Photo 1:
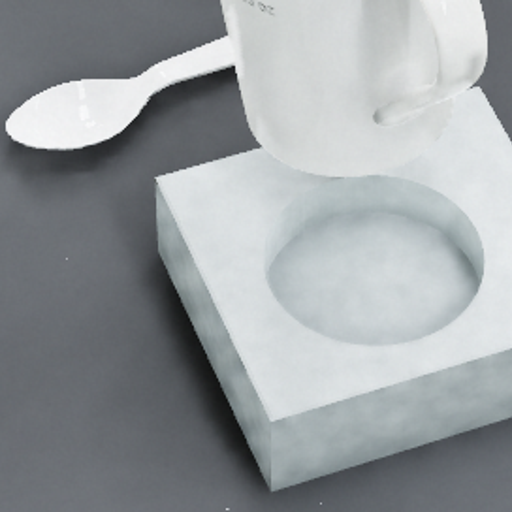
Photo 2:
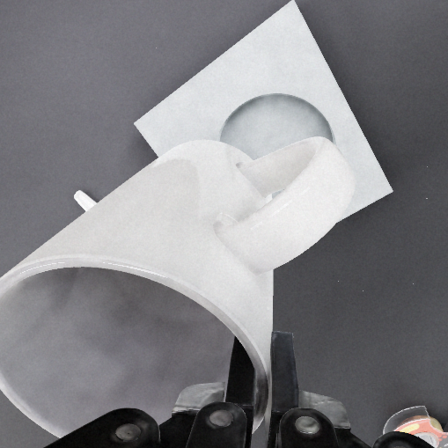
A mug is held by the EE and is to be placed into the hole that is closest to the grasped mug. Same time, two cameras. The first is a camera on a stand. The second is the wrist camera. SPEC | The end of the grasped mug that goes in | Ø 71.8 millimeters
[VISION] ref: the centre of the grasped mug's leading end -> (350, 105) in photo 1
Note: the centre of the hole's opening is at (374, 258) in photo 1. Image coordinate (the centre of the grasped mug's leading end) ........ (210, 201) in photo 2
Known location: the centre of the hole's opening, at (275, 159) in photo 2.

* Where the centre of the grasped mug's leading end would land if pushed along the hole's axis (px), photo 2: (218, 184)
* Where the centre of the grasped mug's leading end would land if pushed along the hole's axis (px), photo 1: (348, 173)
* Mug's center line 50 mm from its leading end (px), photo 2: (188, 247)
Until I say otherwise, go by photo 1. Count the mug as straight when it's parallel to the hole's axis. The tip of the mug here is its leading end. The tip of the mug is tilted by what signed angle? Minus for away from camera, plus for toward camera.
+4°
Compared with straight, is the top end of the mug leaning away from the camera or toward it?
Away
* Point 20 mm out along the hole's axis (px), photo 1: (375, 219)
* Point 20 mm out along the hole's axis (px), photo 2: (274, 167)
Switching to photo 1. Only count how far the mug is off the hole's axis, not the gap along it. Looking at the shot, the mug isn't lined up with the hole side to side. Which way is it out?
Left
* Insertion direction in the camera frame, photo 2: [0.08, -0.47, 0.88]
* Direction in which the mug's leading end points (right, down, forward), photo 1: [0.05, 0.67, 0.74]
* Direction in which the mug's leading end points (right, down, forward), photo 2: [0.13, -0.54, 0.83]
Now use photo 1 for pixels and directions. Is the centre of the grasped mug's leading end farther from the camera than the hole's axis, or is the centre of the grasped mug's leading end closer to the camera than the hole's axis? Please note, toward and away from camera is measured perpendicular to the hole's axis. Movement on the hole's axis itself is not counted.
Farther
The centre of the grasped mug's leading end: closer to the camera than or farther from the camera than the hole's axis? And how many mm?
Farther, 37.0 mm
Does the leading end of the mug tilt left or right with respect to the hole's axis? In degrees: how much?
Right, 4°
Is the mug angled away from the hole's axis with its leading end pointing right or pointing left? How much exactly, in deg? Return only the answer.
Right, 4°
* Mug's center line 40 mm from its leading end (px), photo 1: (343, 14)
